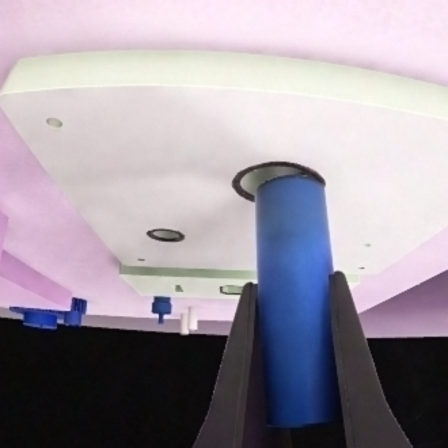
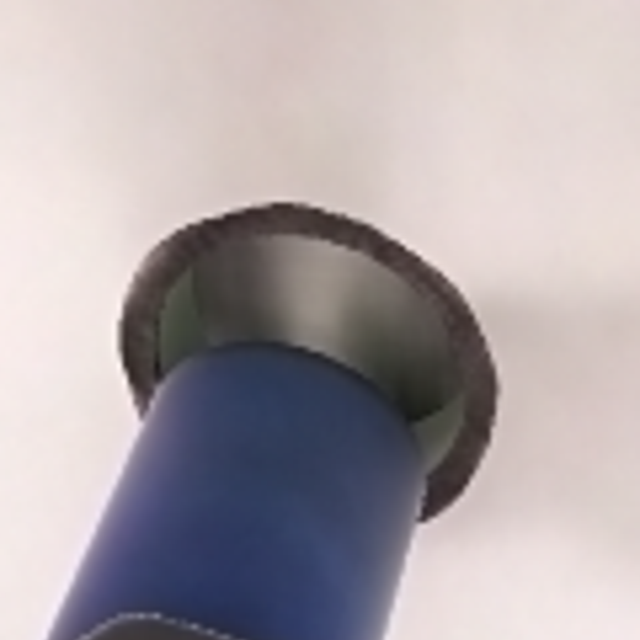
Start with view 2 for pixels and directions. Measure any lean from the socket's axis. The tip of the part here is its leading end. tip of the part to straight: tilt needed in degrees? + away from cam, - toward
+4.6°
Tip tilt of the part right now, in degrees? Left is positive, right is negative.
+2.0°
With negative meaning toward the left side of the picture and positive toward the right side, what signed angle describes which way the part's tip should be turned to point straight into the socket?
+2.0°
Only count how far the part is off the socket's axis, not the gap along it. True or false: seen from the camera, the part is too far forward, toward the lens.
False
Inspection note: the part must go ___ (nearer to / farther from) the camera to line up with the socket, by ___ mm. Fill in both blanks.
Nearer to, 3.2 mm
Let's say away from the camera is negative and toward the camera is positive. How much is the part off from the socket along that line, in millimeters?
-3.2 mm
